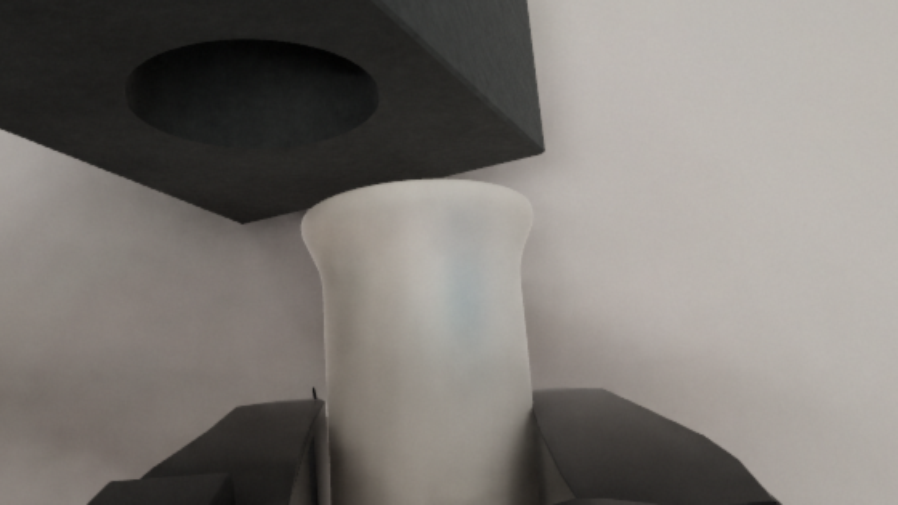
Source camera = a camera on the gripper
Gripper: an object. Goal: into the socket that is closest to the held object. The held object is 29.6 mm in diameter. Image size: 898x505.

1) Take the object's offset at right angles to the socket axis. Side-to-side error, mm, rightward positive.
21 mm
